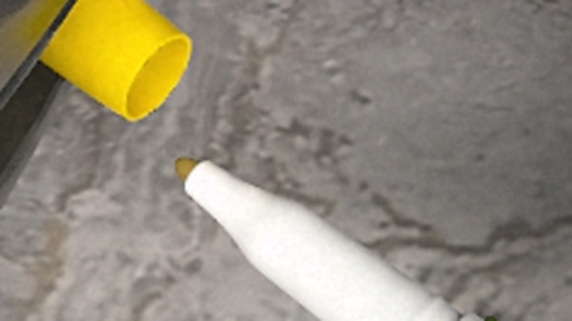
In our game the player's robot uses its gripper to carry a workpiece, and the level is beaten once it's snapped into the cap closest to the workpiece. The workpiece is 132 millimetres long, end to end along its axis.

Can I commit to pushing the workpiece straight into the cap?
No. Move the workpiece 5.8 mm toward the top of the picture and 1.9 mm to the near side. Then push it straight in.
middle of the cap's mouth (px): (158, 78)
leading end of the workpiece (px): (176, 160)
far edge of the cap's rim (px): (171, 89)
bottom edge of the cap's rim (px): (131, 115)
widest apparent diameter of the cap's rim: 91 px
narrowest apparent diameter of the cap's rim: 35 px
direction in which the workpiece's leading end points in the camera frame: [-0.74, -0.55, 0.38]
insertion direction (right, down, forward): [-0.74, -0.57, 0.36]
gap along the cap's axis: 6.4 mm
